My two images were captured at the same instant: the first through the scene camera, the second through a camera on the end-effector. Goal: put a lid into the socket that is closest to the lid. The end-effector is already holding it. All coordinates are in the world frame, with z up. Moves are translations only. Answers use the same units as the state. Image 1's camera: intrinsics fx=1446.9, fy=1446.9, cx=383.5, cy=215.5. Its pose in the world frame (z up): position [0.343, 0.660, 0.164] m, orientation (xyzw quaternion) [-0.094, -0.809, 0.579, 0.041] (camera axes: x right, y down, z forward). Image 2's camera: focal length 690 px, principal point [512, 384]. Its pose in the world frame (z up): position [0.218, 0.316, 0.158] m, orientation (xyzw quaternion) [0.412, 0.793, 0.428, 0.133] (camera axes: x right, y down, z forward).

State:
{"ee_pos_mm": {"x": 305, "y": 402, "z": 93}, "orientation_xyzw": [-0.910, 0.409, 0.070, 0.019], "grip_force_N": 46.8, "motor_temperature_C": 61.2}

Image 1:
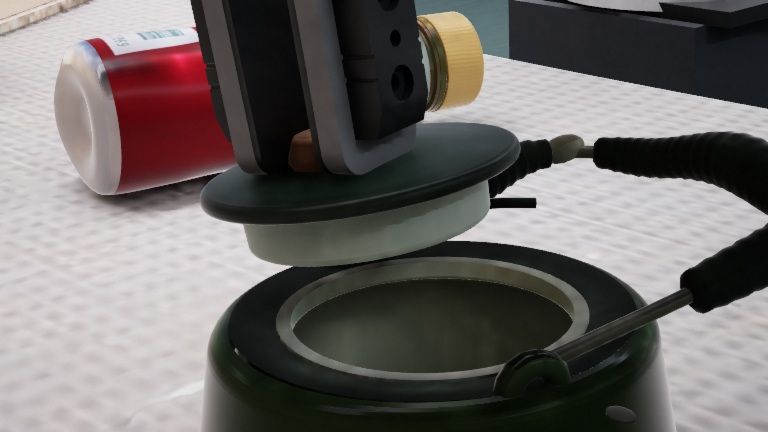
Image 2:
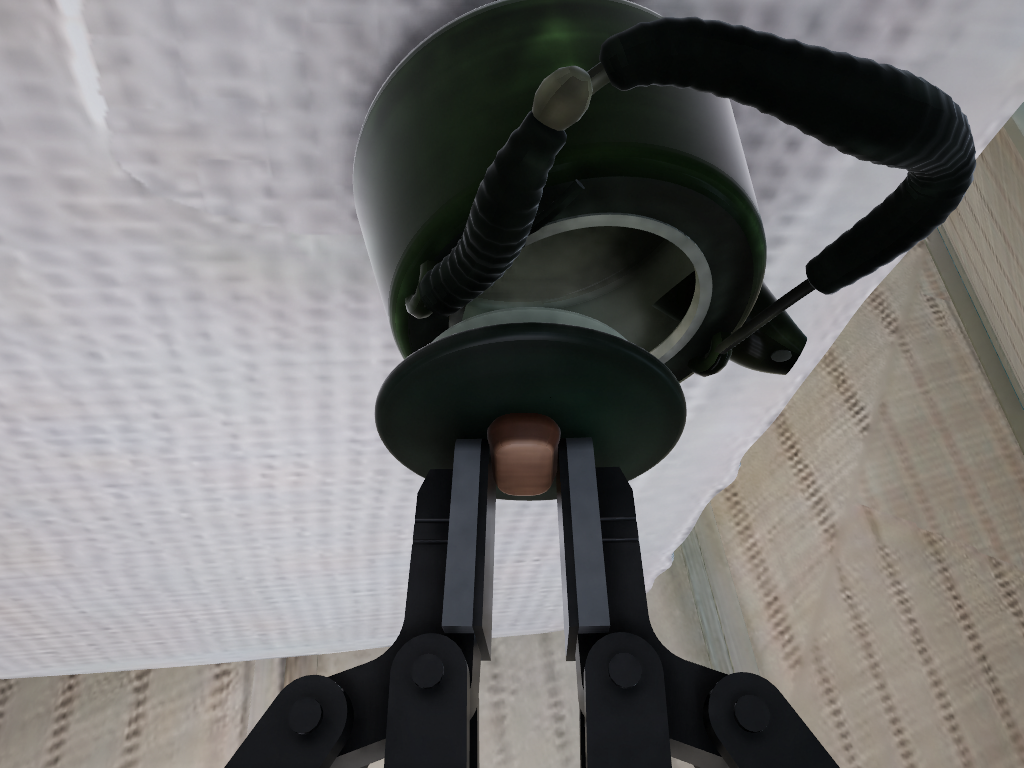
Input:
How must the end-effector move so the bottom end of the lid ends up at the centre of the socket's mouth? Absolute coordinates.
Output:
{"x": 296, "y": 413, "z": 79}
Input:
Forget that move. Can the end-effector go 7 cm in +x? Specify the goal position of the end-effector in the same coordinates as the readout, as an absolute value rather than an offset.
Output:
{"x": 375, "y": 402, "z": 93}
